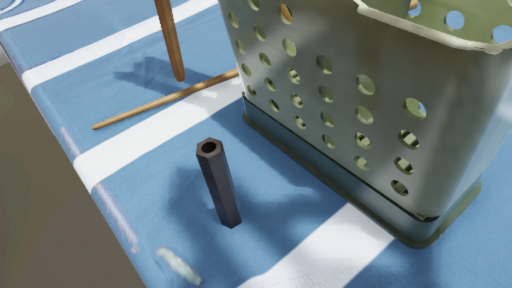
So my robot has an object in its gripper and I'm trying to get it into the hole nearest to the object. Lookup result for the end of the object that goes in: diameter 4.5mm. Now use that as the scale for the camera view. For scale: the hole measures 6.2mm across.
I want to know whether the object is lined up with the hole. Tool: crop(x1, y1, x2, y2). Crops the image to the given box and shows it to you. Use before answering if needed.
crop(10, 0, 260, 250)
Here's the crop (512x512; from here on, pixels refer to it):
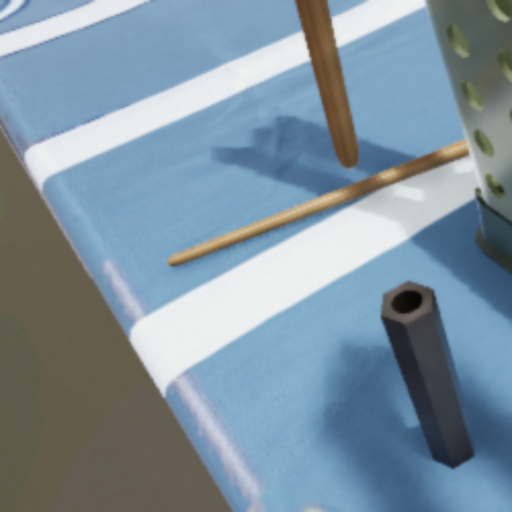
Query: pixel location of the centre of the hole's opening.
[406, 301]
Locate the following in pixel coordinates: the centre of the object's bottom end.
[350, 165]
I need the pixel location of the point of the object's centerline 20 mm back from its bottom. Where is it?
[323, 50]
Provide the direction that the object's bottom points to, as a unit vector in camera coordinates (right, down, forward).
[0.05, 0.70, 0.71]
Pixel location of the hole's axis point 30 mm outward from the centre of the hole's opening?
[368, 181]
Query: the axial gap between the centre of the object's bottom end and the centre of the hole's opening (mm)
34.3 mm
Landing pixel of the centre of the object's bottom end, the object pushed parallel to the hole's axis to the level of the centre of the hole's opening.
[398, 306]
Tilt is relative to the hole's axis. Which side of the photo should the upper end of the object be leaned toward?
The left.
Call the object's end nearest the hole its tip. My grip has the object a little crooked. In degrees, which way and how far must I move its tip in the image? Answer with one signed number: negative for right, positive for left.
-4°
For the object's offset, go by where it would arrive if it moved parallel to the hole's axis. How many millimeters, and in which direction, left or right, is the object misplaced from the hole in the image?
1.9 mm, left
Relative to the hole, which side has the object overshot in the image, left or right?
Left
